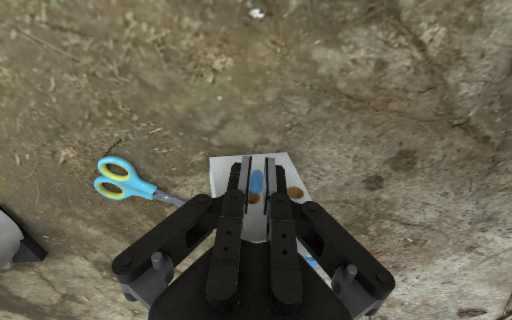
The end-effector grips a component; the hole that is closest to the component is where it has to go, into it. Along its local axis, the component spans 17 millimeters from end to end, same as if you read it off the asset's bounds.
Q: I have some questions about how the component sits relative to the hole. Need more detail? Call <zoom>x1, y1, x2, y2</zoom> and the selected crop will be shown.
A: <zoom>210, 130, 310, 230</zoom>
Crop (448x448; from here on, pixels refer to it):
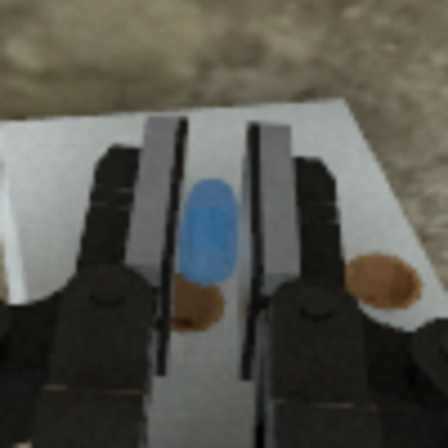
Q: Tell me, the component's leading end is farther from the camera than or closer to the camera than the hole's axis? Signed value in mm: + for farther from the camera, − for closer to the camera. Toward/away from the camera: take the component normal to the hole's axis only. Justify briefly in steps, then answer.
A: Leading end at (205,261), hole at (183,301)
Gap along the axis ≈ 8.4 mm
Pushed straight in, it lands at (201,295)
Its miss has a component of 8.1 px farther from the camera
Scale that way ≈ 4.01 px/mm
Offset = 8.1 / 4.01 = 2.0 mm
Answer: 2.0
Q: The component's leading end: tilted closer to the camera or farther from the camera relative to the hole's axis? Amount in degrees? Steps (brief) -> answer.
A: If it were straight, the component would be seen about 46° from end-on
It's seen about 42° from end-on
Its tail end leans 46 - 42 = 4° closer to the camera, so its leading end points farther from the camera
Answer: Farther, 4 deg
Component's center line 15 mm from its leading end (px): (211,202)
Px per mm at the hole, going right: 5.6
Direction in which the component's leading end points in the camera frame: [-0.07, 0.74, 0.67]
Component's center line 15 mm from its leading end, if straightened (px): (213,197)
